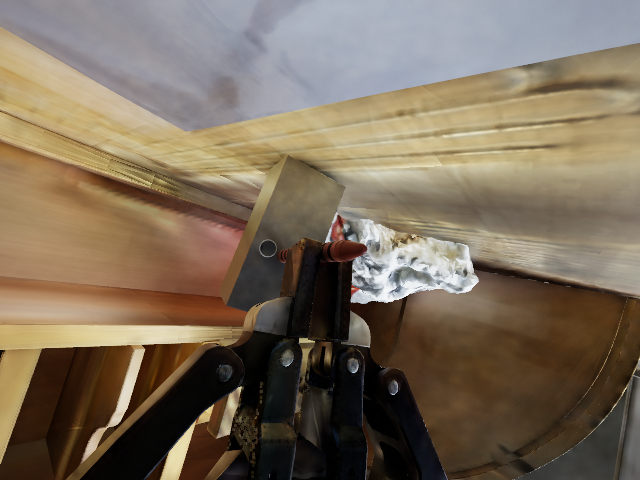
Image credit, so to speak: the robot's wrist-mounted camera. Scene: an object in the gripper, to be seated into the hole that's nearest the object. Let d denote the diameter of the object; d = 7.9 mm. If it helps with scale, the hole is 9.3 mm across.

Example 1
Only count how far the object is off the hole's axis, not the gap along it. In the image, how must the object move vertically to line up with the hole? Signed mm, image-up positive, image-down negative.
+2.8 mm
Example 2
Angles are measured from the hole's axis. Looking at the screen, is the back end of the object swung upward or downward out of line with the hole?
upward
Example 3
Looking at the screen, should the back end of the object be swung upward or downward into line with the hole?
downward
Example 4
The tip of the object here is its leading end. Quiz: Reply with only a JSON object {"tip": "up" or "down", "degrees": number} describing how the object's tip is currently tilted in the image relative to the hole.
{"tip": "down", "degrees": 5.4}
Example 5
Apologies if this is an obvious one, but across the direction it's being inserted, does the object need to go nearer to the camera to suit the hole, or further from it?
nearer
